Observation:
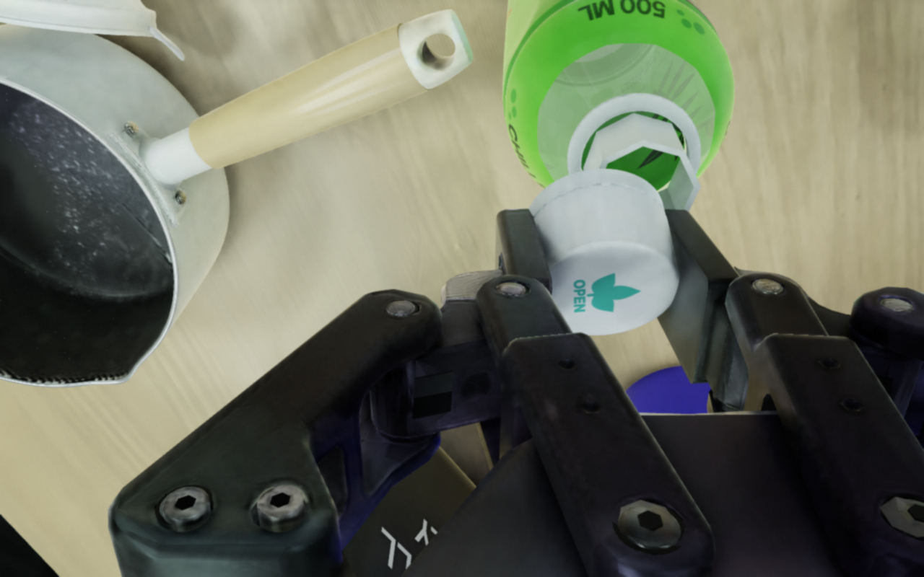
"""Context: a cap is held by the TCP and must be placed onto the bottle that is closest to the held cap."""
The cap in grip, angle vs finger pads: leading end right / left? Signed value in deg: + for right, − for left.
1

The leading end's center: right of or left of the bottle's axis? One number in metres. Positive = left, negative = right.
0.012

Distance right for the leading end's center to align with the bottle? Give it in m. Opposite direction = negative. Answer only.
0.012

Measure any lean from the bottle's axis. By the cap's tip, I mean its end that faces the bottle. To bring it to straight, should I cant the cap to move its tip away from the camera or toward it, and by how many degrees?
Tip away from the camera, 19°

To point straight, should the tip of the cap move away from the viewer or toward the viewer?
away

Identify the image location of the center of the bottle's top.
[643, 191]

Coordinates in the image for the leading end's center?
[593, 219]

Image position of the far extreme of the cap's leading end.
[605, 262]

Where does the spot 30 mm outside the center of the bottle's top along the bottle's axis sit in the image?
[663, 259]

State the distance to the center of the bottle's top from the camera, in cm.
17.7 cm

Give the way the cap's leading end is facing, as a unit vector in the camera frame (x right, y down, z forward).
[0.00, -0.78, 0.63]

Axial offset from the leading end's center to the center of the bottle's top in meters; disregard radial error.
0.009 m

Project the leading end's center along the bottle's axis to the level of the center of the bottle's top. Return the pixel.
[590, 201]

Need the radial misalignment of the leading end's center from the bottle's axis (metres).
0.012
